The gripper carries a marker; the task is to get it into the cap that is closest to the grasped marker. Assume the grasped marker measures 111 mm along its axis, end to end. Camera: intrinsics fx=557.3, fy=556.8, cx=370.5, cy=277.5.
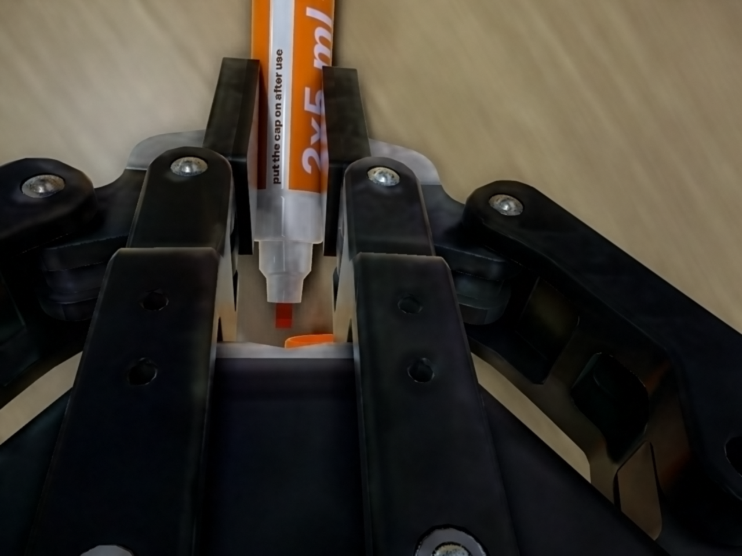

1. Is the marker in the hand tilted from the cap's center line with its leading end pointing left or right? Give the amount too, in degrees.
left, 3 degrees
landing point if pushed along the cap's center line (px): (283, 338)
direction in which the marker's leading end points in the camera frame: [-0.04, 1.00, 0.02]
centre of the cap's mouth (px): (319, 338)
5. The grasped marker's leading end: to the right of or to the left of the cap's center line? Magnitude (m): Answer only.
left, 0.0079 m
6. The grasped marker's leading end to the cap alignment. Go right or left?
right
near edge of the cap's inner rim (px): (320, 342)
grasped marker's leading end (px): (283, 328)
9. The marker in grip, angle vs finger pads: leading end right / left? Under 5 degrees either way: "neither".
neither
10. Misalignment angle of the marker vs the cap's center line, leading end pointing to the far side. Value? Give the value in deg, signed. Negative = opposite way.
0
